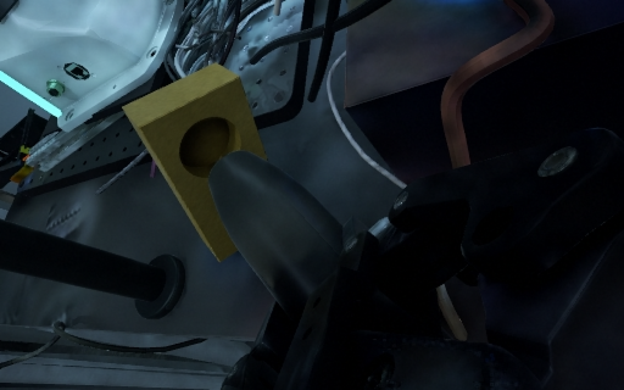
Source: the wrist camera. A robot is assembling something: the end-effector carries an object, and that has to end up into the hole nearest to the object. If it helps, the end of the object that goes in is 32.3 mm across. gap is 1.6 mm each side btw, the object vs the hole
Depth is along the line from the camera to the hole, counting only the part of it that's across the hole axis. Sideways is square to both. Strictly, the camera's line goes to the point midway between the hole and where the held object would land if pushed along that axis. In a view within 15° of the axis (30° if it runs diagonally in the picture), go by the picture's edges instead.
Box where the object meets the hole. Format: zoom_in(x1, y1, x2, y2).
zoom_in(120, 50, 410, 340)
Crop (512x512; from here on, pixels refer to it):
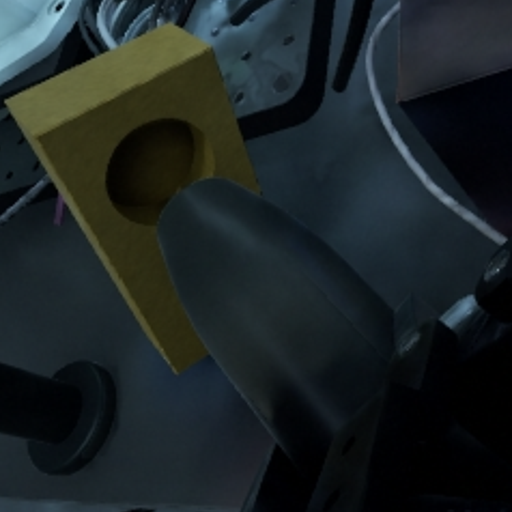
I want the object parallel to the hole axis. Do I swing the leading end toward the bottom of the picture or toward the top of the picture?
Down
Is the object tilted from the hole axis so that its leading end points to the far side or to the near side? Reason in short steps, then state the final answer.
Leading end at [196, 212]
50 mm back along its center line: [311, 345]
If it were straight, that would be at [303, 312]
The difference has a component of 34.6 px to the far side
At about 2.74 px/mm, that's 34.6 / 2.74 = 12.6 mm
Its tail end leans asin(12.6 / 50) = 15° that way, so its leading end points to the near side
=> Near side
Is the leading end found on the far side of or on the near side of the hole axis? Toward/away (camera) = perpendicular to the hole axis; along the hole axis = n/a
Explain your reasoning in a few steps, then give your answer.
Leading end at [196, 212], hole at [162, 173]
Gap along the axis ≈ 34.7 mm
Pushed straight in, it lands at [142, 161]
Its miss has a component of 22.7 px to the near side
Scale that way ≈ 2.87 px/mm
Offset = 22.7 / 2.87 = 7.9 mm
=> Near side
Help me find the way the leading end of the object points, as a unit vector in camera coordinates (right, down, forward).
[-0.63, -0.65, 0.44]
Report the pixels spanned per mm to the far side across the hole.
2.8
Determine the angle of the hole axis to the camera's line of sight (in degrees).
34 degrees
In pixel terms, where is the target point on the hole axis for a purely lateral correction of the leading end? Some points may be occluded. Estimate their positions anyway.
[217, 224]
